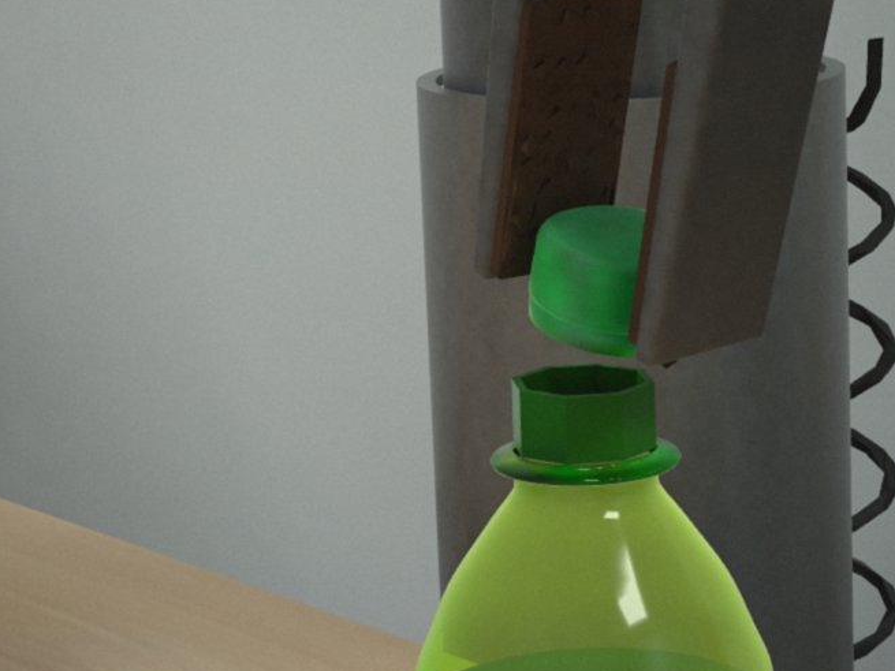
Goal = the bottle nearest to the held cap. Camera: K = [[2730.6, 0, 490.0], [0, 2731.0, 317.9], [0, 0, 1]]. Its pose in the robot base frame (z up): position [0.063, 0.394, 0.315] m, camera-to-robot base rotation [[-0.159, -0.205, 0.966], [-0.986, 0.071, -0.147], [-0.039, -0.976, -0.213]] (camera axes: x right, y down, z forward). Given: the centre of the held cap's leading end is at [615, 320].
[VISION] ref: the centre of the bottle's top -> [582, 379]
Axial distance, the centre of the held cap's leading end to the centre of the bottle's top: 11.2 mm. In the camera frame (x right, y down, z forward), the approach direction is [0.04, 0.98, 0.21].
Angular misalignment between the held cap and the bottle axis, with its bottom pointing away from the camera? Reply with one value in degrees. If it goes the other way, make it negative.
11
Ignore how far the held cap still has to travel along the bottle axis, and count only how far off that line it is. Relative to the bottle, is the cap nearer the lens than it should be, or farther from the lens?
Nearer
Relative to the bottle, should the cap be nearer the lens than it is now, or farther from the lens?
Farther
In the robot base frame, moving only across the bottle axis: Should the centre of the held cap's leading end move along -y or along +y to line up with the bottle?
+y
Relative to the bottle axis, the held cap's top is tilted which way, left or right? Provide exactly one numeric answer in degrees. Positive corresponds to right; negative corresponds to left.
9
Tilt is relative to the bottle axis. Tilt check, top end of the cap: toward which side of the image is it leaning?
Right
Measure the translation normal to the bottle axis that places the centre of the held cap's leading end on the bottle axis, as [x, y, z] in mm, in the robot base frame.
[6.2, 4.7, 0.0]
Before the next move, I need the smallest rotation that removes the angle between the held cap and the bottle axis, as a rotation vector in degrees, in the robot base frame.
[-6, 13, 0]
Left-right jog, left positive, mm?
5.8 mm
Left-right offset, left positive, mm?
-5.8 mm
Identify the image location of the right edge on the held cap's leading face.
[702, 329]
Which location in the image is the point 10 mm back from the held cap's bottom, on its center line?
[622, 265]
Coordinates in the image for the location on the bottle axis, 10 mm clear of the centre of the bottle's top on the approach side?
[580, 321]
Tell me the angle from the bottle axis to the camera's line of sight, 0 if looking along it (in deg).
76
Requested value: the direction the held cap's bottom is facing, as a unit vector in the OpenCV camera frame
[-0.11, 0.91, 0.40]
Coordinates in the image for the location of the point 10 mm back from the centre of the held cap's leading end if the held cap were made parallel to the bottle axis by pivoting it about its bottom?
[613, 261]
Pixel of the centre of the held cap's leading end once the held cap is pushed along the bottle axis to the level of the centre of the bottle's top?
[617, 385]
